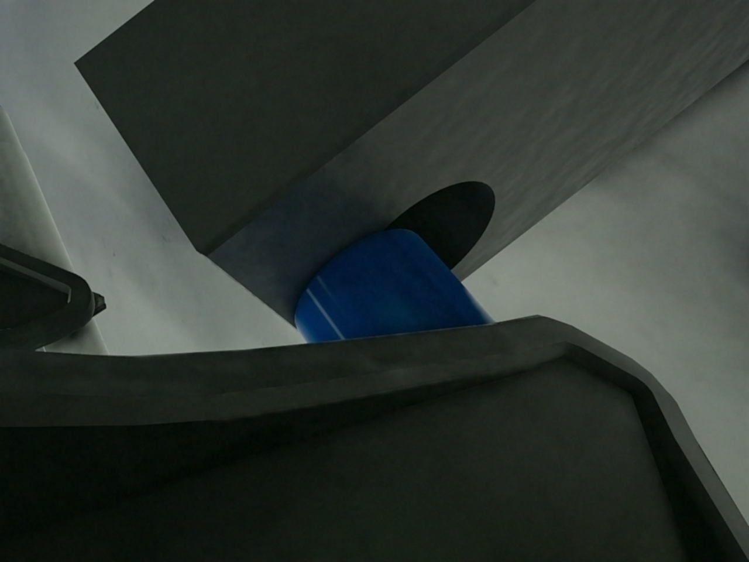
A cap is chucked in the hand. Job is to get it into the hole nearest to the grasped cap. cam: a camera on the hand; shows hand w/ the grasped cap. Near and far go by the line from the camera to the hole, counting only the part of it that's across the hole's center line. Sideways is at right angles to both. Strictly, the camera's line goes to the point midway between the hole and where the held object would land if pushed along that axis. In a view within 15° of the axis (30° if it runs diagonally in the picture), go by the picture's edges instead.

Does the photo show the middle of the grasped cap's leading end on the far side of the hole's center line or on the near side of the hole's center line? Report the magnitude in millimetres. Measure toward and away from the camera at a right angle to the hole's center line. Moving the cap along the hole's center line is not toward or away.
3 mm to the near side

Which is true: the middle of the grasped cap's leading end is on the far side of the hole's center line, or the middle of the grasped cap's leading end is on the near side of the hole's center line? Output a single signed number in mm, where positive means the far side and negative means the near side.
-3
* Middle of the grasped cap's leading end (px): [358, 282]
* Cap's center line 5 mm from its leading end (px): [389, 322]
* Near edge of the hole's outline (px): [402, 213]
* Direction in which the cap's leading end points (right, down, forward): [-0.55, -0.71, 0.44]

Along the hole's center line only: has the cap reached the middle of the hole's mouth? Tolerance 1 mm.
Yes
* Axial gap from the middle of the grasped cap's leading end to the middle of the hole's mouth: 0 mm
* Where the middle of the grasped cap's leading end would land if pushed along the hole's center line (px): [357, 281]
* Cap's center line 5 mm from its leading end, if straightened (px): [389, 323]
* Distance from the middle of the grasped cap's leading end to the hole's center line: 8 mm
